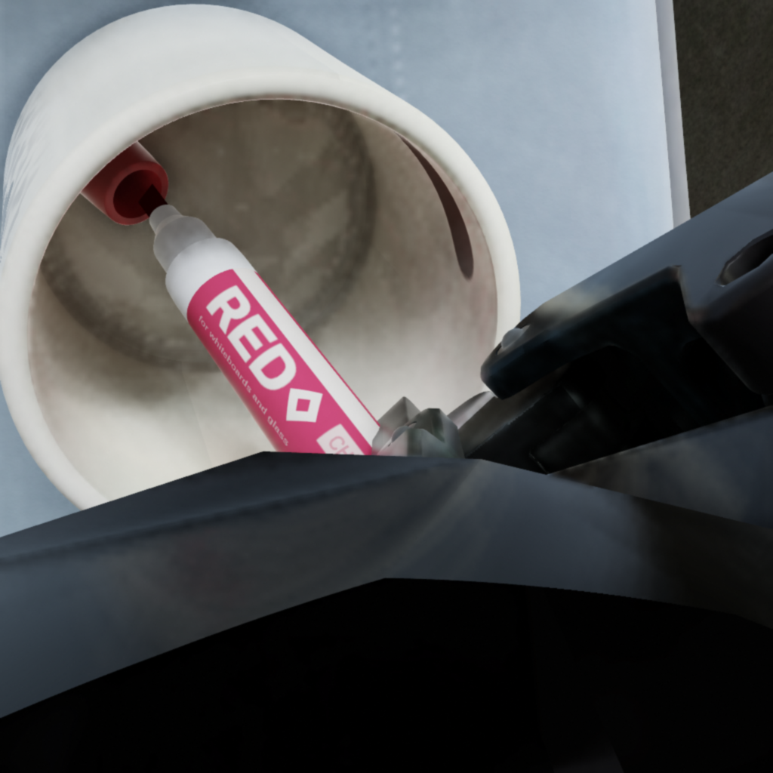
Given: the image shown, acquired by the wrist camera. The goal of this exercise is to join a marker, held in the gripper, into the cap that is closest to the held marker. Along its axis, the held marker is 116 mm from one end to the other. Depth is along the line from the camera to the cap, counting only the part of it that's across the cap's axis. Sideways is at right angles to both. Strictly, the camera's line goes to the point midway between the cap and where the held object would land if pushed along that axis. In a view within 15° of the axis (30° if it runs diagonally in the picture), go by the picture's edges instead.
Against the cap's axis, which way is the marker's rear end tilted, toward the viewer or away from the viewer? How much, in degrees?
1.9 deg toward
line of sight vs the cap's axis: 44.9 deg
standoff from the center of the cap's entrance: 13 mm
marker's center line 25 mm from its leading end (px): (205, 269)
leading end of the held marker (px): (149, 193)
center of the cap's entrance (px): (137, 194)
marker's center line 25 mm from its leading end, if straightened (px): (220, 259)
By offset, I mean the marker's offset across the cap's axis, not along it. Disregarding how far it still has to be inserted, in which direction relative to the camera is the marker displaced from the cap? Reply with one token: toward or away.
toward
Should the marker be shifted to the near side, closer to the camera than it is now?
No
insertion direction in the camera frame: [-0.66, -0.60, 0.44]
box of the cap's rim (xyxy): [113, 169, 161, 218]
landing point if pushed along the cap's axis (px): (114, 161)
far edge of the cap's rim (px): (152, 208)
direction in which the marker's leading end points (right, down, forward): [-0.56, -0.68, 0.47]
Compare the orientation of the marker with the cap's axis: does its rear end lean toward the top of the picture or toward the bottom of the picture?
down
